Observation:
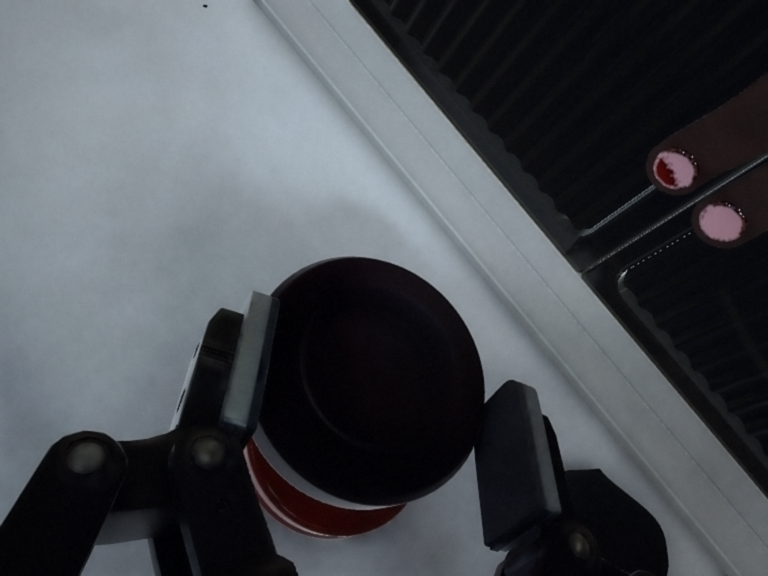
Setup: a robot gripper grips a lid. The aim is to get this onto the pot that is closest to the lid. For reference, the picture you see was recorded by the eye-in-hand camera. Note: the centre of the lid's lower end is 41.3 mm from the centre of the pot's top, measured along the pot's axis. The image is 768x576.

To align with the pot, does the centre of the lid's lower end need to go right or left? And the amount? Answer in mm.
Right, 13.2 mm
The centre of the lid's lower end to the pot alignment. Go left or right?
Right
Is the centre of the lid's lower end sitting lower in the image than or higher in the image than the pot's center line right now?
Higher
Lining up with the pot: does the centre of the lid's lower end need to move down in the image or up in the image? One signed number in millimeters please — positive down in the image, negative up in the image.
1.8
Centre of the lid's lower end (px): (356, 384)
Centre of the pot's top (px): (343, 431)
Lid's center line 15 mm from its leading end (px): (379, 367)
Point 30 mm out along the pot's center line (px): (382, 407)
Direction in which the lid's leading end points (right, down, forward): [-0.42, 0.41, 0.81]
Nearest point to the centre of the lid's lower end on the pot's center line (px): (399, 397)
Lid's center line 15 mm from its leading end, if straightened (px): (379, 367)
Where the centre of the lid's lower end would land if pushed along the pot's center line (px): (306, 421)
